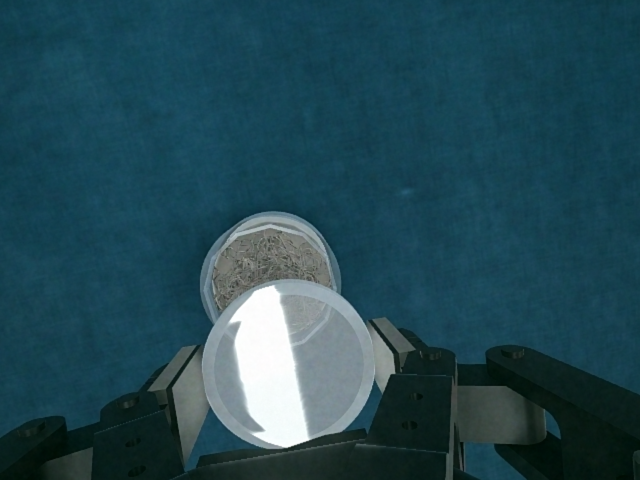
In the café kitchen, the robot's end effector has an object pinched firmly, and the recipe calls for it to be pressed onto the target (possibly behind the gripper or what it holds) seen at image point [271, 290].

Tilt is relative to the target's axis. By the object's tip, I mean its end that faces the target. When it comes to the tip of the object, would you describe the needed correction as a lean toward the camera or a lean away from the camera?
Toward
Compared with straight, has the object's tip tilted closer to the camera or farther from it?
Farther from the camera.
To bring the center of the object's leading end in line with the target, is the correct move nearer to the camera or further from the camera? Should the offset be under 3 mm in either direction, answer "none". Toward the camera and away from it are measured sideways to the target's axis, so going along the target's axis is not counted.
Nearer
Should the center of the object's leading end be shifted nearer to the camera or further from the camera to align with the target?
Nearer
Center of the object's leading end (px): (290, 360)
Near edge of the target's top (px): (275, 224)
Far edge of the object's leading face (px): (284, 439)
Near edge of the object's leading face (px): (296, 279)
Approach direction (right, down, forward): [-0.08, -0.16, 0.98]
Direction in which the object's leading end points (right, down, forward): [-0.09, -0.08, 0.99]
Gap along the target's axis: 20 mm
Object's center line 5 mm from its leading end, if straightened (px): (290, 367)
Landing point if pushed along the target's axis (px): (290, 337)
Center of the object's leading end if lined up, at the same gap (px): (268, 307)
